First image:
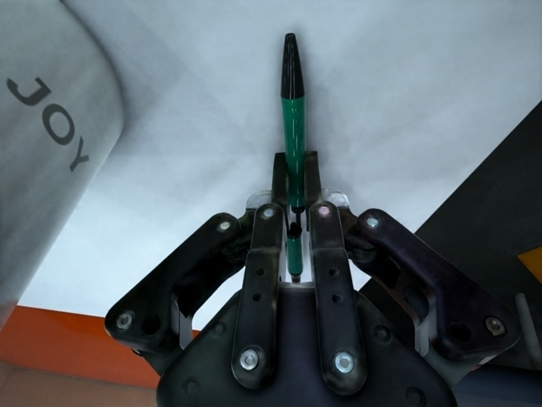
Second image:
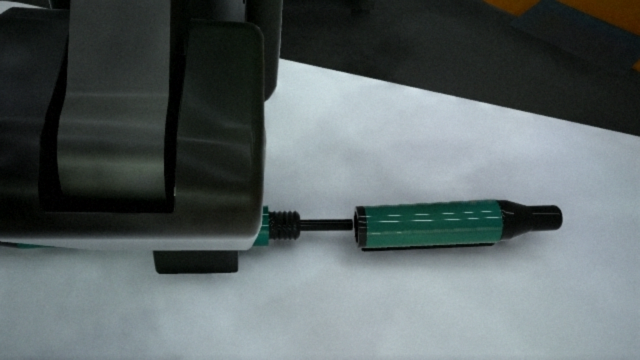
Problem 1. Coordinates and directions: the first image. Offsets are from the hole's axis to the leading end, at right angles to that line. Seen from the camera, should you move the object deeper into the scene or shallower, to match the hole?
Shallower

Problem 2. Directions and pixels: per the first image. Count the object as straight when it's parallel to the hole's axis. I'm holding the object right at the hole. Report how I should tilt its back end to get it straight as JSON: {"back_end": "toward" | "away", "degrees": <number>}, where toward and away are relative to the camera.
{"back_end": "away", "degrees": 3.9}

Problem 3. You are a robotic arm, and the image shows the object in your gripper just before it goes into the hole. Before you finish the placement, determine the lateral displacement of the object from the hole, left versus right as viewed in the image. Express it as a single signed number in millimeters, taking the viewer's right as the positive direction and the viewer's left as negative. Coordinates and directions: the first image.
+3.5 mm

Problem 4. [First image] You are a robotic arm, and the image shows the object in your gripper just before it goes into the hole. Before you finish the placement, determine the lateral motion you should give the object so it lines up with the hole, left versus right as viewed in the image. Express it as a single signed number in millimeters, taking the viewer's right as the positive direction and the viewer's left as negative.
-3.5 mm
